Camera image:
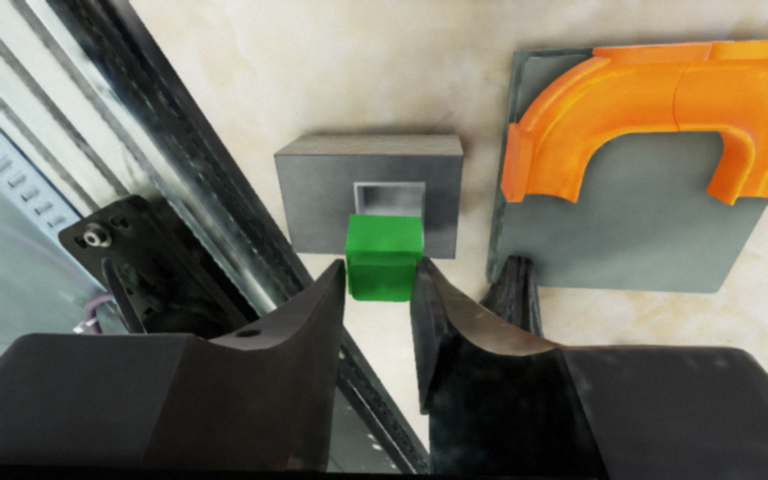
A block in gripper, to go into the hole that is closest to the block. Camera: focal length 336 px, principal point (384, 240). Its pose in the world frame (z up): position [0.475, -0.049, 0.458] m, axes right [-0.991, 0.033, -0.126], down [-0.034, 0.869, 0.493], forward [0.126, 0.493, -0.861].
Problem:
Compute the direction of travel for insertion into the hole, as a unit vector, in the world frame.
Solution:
[0.00, 0.00, -1.00]
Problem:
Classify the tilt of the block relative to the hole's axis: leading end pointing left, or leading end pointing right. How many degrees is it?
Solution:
10° left
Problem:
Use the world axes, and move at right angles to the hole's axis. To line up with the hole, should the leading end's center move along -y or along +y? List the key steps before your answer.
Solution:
Move right ≈ 0.0 mm, along [-0.97, 0.25, 0.00]
Move to the far side ≈ -3.0 mm, along [0.25, 0.97, 0.00]
y: 0.0 × 0.25 + -3.0 × 0.97 = -2.9 mm
Answer: -y
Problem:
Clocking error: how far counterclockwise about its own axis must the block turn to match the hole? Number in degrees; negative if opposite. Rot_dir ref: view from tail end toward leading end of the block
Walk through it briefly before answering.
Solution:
Across its leading end, its midline runs from (351, 238) to (416, 240)
Matched to the hole, that would run from (351, 240) to (416, 238)
So it's rolled about 6° clockwise
Answer: 6
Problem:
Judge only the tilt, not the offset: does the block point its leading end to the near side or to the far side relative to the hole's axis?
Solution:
Near side
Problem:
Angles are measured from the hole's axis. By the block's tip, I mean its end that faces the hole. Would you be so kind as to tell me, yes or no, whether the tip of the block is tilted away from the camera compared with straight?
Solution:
No
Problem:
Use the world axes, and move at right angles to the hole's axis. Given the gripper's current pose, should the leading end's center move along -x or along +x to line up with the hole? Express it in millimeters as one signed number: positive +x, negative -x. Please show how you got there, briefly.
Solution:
Move right ≈ 0.0 mm, along [-0.97, 0.25, 0.00]
Move to the far side ≈ -3.0 mm, along [0.25, 0.97, 0.00]
x: 0.0 × -0.97 + -3.0 × 0.25 = -0.8 mm
Answer: -0.8
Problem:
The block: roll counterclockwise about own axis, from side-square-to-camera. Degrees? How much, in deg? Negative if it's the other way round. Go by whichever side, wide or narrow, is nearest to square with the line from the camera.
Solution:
-2
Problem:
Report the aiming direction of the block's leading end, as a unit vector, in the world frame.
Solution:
[0.10, -0.32, -0.94]
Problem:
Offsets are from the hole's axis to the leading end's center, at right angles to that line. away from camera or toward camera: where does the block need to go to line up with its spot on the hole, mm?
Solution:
toward camera, 3.0 mm
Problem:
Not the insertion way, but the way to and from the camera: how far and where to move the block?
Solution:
3.0 mm closer to the camera
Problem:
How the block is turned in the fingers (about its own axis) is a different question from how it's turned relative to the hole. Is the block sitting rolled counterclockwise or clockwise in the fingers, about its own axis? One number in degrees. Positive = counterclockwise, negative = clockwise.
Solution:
-3
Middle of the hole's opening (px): (389, 217)
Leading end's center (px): (384, 239)
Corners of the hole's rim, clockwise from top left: (356, 184), (422, 185), (420, 246), (361, 244)
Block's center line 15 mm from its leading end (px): (383, 266)
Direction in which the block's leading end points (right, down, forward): [0.01, -0.75, 0.66]
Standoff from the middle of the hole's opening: 17.3 mm
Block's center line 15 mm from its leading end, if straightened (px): (379, 257)
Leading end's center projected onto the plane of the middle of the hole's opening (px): (388, 222)
